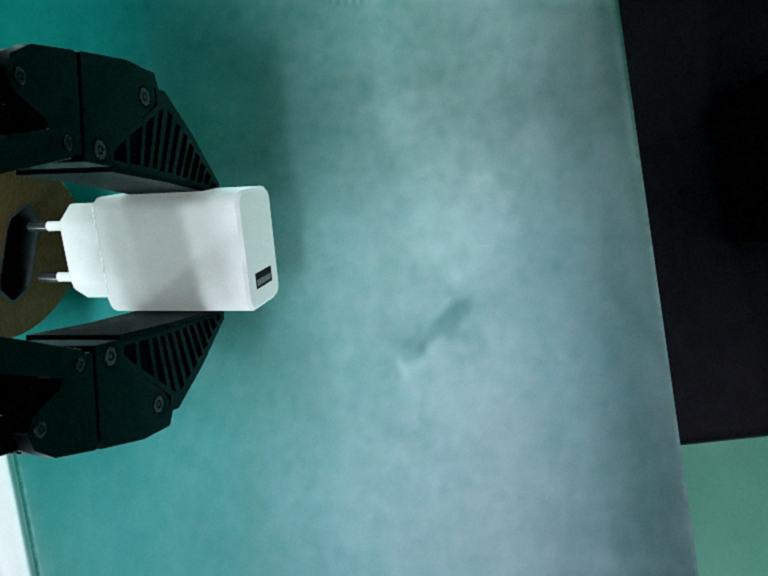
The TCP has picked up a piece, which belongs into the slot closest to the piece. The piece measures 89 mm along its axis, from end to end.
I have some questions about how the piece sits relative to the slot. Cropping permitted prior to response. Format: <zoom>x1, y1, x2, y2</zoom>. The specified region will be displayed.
<zoom>0, 100, 380, 480</zoom>
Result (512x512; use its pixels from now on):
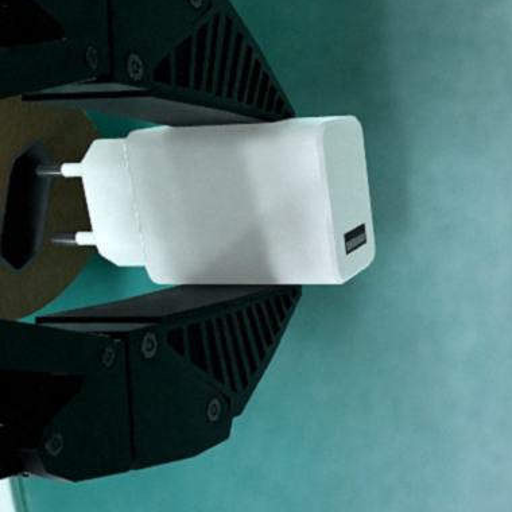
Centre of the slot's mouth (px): (26, 207)
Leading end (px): (45, 205)
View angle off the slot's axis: 50 degrees
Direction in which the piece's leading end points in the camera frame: [-0.98, 0.01, 0.22]
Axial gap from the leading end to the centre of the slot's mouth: 5 mm
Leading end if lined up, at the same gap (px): (44, 212)
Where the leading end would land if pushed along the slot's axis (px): (27, 200)
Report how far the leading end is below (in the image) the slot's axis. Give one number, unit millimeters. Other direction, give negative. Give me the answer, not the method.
-2
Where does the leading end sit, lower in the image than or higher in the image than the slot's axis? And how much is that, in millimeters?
Higher, 2 mm
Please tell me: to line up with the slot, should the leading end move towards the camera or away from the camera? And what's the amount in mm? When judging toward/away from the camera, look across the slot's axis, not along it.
0 mm
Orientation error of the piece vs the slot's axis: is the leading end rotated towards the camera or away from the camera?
Away
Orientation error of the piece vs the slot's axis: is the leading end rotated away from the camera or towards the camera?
Away
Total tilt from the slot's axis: 14 degrees
